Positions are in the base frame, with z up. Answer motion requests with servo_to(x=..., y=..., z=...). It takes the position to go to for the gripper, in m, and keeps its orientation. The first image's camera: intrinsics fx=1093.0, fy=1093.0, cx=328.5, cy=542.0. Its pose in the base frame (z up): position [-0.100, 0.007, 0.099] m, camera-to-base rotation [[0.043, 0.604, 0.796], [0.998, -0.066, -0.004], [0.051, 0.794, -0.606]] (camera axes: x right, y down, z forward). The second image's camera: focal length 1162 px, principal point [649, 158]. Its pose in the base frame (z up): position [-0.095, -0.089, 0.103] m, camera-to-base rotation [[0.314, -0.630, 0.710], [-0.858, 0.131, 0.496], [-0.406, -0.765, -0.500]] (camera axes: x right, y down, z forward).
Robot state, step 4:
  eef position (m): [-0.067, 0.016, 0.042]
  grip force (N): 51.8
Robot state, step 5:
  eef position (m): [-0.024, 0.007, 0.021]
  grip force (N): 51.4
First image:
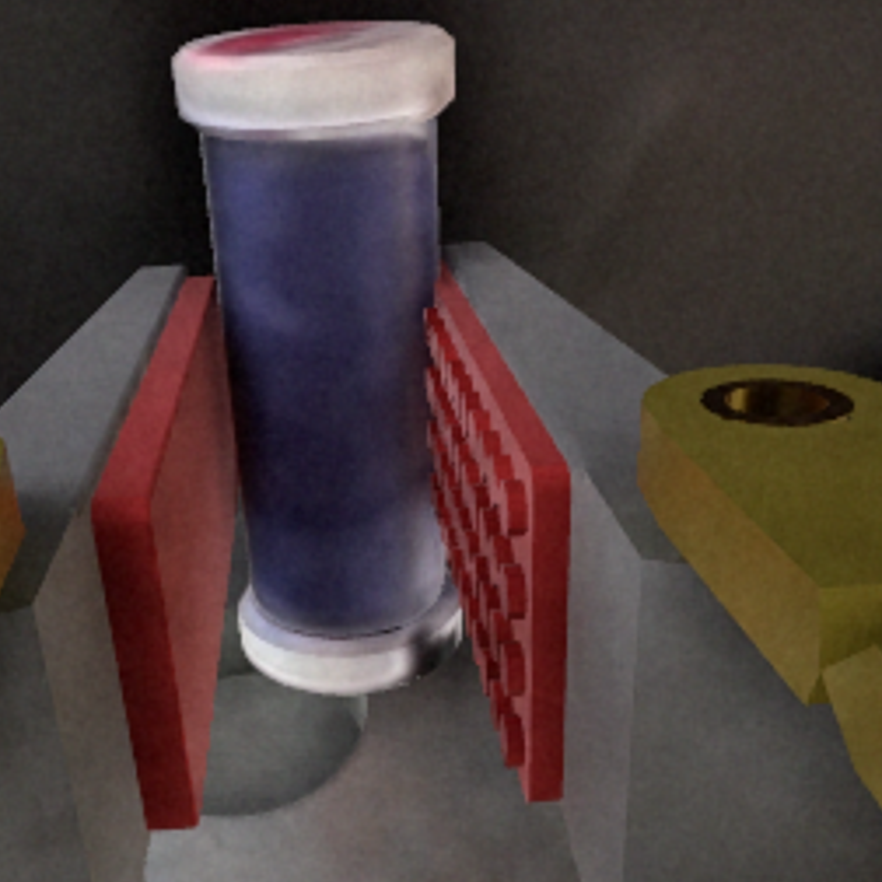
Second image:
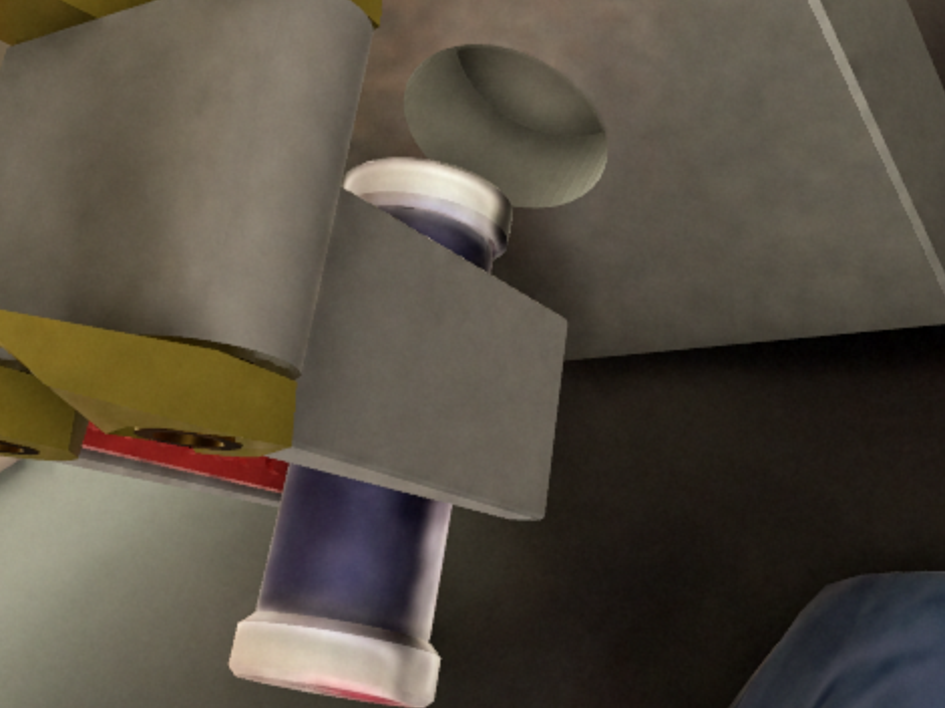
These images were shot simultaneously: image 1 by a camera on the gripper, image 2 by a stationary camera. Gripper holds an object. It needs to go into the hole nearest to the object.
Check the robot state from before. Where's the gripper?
[-0.024, 0.007, 0.021]
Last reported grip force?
51.4 N
